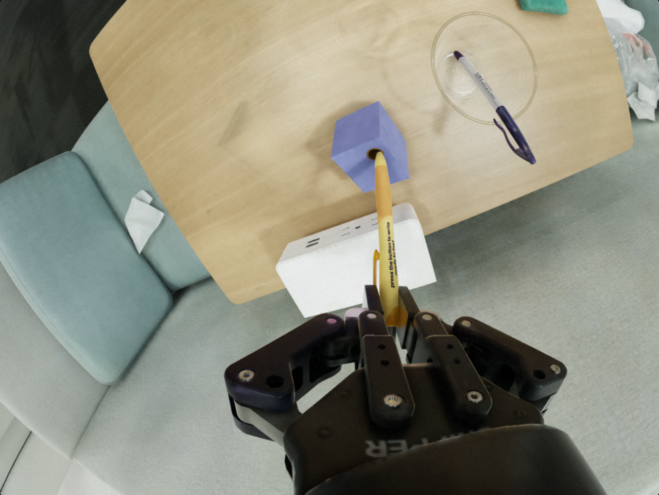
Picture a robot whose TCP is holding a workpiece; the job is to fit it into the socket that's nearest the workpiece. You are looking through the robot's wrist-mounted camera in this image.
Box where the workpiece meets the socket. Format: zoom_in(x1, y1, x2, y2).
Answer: zoom_in(330, 130, 430, 230)
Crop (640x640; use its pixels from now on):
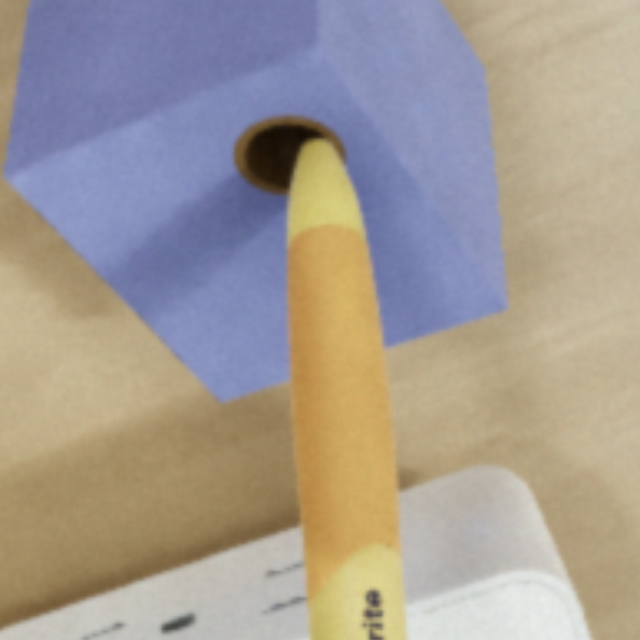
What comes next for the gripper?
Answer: Swing the workpiece's rear end 4 degrees to the left and 3 degrees nearer to the camera, pivoting on its leading end. Move the workpiece 3.4 mm to the left and 2.9 mm further from the camera. Then push it straight in.
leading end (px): (317, 148)
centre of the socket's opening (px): (289, 156)
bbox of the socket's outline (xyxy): [244, 123, 334, 188]
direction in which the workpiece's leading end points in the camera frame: [0.03, -0.91, 0.41]
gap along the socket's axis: 1.5 mm
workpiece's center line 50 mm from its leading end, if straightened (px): (317, 482)
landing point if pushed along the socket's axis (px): (317, 140)
